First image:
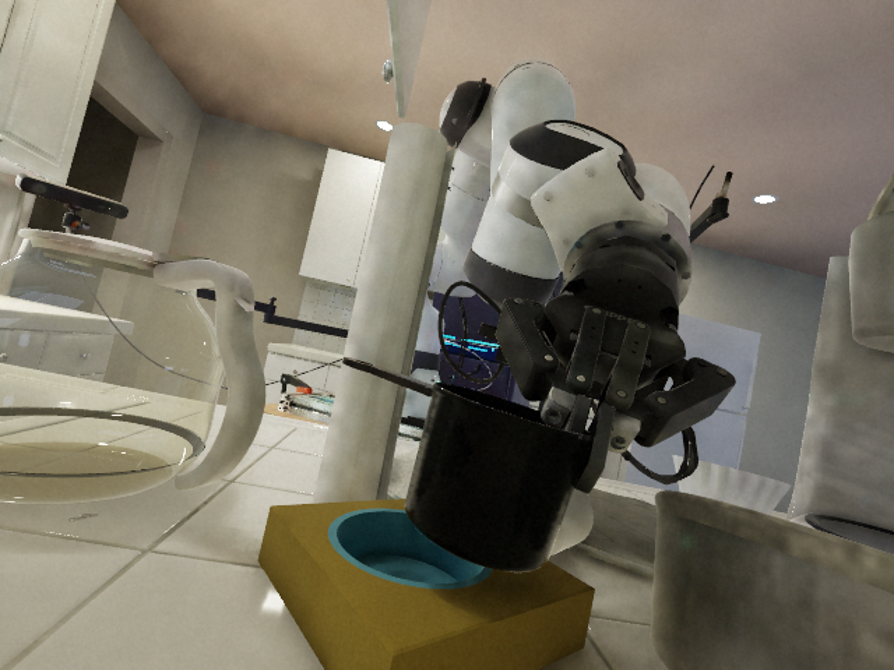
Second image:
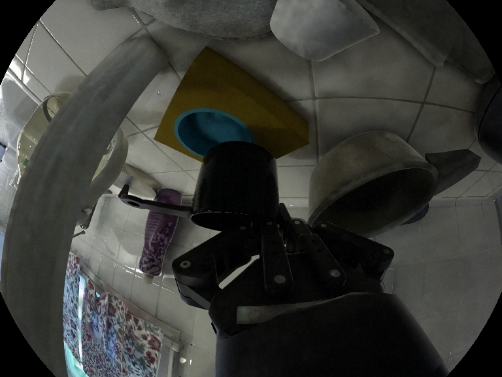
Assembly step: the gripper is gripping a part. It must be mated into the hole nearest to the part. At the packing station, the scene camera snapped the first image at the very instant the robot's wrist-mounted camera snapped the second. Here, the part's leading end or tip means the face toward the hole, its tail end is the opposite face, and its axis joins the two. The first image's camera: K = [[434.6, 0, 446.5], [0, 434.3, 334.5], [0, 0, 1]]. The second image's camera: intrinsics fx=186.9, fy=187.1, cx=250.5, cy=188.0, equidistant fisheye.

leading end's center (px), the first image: [473, 532]
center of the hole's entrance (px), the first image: [411, 541]
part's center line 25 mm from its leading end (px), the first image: [489, 480]
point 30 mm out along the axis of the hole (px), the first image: [424, 482]
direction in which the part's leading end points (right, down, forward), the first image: [-0.30, 0.95, -0.04]
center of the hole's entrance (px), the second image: [213, 139]
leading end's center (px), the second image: [240, 161]
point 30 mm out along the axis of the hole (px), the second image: [205, 165]
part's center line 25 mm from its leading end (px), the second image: [237, 185]
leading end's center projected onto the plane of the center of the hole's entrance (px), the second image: [243, 148]
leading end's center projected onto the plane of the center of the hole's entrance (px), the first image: [466, 567]

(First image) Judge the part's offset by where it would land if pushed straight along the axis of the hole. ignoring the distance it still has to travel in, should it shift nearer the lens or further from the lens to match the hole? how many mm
further from the lens, 12.6 mm

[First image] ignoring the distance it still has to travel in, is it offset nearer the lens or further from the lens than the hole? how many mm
nearer the lens, 12.6 mm

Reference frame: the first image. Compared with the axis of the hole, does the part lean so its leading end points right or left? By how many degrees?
5 deg left
